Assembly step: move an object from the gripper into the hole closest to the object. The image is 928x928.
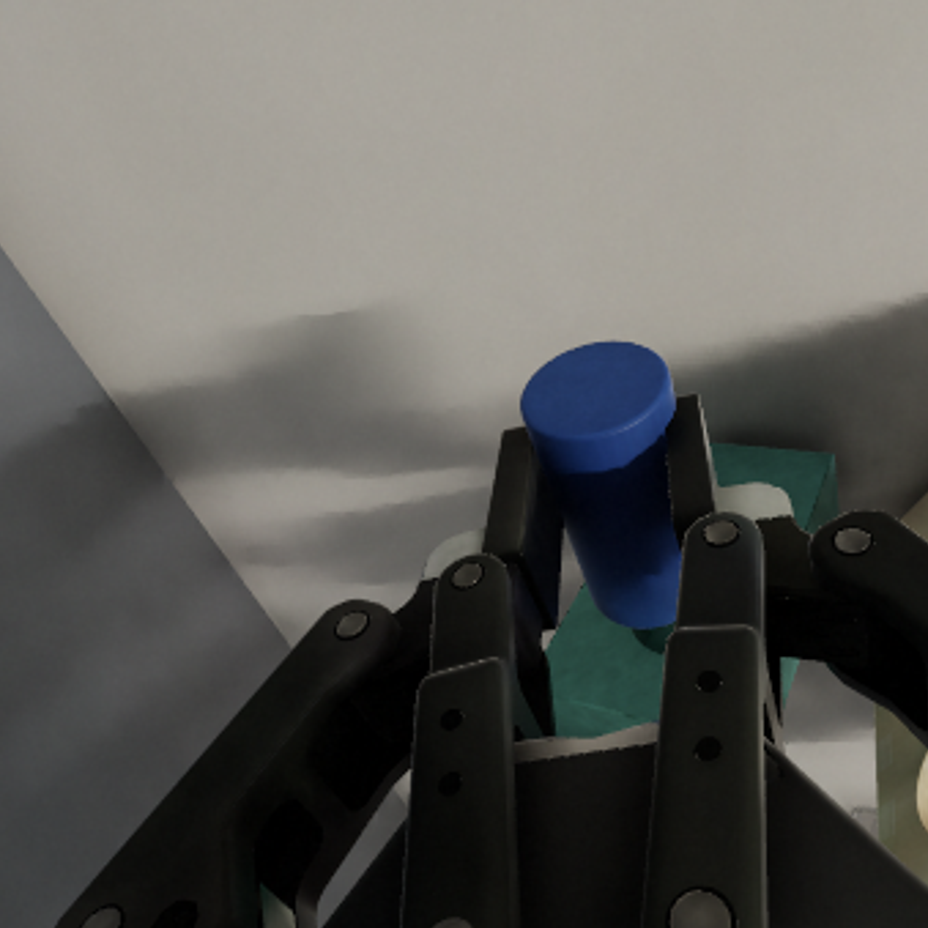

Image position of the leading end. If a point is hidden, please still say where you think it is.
(650, 578)
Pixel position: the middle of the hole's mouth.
(686, 609)
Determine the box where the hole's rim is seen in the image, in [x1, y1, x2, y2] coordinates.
[629, 566, 745, 657]
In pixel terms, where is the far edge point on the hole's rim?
(674, 569)
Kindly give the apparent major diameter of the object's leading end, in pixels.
123 px
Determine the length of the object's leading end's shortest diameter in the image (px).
96 px
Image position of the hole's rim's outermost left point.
(630, 624)
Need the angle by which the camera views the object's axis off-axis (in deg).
39°
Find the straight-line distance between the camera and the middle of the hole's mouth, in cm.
22.0 cm
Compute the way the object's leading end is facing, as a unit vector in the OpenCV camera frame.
[0.21, 0.71, 0.67]
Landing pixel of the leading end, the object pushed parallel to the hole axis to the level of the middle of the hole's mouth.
(667, 636)
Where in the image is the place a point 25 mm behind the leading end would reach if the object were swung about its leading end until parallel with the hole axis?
(627, 502)
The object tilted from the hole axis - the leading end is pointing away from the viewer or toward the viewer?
Away
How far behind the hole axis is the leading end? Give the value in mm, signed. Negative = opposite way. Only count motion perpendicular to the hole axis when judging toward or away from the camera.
-7
